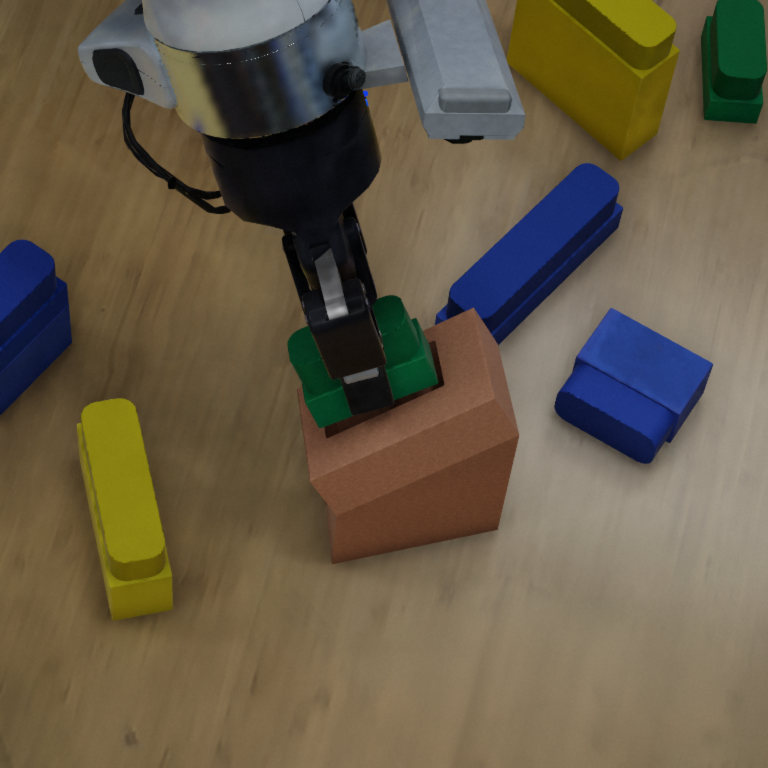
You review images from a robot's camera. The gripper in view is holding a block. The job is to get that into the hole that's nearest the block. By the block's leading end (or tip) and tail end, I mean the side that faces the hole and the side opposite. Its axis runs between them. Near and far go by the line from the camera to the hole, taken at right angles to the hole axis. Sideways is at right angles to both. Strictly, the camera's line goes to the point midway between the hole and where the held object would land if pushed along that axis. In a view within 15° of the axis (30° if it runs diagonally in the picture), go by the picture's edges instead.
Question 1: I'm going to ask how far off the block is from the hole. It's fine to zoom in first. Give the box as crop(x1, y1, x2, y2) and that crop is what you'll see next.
crop(250, 300, 470, 520)
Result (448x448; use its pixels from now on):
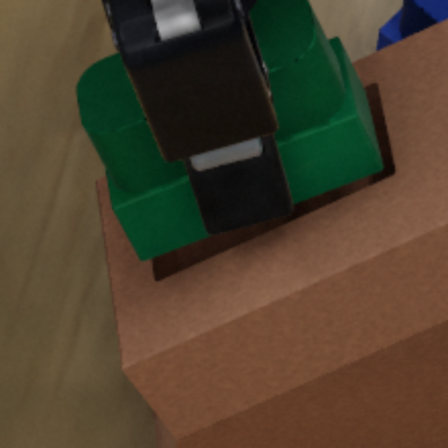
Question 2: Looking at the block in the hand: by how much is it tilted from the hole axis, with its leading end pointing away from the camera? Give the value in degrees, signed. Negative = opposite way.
-1
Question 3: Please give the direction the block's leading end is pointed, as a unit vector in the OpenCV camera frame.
[0.35, 0.69, 0.63]
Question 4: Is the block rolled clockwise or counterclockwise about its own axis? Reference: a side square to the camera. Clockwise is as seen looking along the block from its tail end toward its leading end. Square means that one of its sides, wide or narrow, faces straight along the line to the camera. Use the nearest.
clockwise
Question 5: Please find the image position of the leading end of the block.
[253, 175]
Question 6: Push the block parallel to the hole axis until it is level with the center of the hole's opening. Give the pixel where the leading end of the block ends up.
[261, 187]
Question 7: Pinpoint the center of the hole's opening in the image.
[266, 181]
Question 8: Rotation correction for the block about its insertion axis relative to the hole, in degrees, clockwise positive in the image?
+2
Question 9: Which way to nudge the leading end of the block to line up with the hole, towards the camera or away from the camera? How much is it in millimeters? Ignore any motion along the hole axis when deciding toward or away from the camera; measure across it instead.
away, 1 mm
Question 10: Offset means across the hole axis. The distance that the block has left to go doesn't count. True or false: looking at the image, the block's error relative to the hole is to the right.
False
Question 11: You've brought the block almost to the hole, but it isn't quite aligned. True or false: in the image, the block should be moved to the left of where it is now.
False
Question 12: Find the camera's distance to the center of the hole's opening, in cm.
116.8 cm
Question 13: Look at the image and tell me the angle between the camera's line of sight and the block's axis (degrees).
51°
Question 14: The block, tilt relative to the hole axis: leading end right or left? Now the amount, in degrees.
left, 7°
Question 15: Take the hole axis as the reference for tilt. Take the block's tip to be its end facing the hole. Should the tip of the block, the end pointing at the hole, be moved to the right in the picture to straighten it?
Yes
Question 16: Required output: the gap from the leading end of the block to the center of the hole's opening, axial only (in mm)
4 mm
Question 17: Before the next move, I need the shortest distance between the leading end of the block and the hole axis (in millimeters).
2 mm
